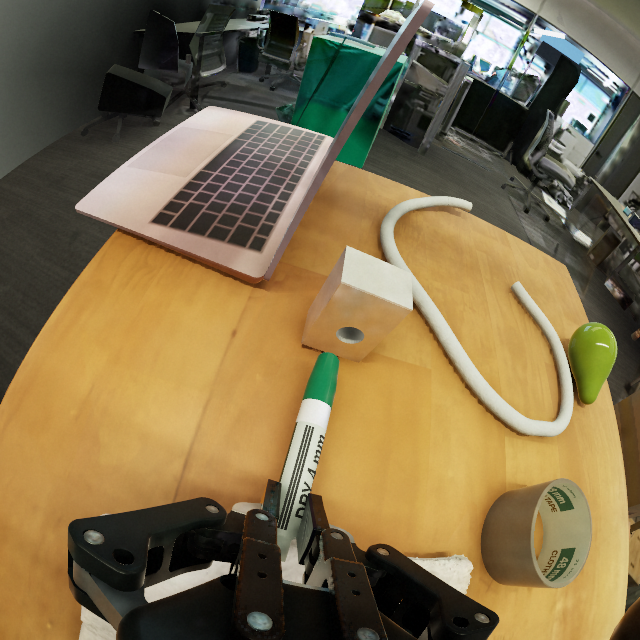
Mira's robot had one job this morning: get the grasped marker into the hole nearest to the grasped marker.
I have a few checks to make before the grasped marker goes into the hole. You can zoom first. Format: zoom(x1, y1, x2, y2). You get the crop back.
zoom(270, 320, 420, 470)
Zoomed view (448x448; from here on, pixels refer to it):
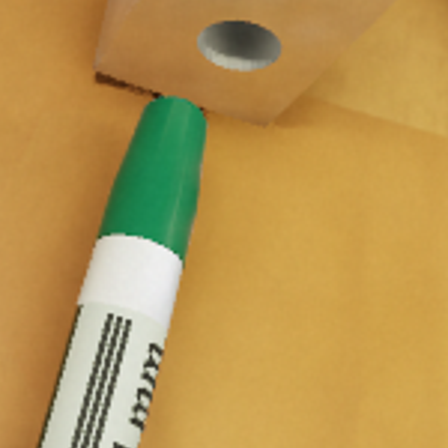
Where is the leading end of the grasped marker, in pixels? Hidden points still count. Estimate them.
[177, 111]
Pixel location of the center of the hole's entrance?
[239, 46]
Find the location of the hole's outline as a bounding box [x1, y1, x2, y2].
[197, 20, 281, 70]
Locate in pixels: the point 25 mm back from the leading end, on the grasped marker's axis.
[147, 215]
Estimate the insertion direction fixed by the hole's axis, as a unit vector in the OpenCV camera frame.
[0.15, -0.78, 0.60]
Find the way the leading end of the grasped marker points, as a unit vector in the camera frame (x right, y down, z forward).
[0.25, -0.75, 0.62]
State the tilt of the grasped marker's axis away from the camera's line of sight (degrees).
58
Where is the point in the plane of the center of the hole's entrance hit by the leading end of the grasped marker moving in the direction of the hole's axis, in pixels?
[188, 43]
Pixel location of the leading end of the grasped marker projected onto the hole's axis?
[230, 114]
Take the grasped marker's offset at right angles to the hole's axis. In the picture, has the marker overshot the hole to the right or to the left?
It has overshot to the left.
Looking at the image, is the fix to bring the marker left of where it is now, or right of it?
The fix is to bring it right.
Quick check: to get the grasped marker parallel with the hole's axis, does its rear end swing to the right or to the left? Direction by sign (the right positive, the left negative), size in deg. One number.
6
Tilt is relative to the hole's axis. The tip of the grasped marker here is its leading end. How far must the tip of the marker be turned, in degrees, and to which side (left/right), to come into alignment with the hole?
6 degrees, left
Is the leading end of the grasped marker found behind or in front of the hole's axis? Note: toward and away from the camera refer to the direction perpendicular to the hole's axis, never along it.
Behind
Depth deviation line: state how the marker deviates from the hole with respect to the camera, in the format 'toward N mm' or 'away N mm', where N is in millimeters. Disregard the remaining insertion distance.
away 1.7 mm
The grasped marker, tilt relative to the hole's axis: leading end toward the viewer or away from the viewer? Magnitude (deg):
2° away
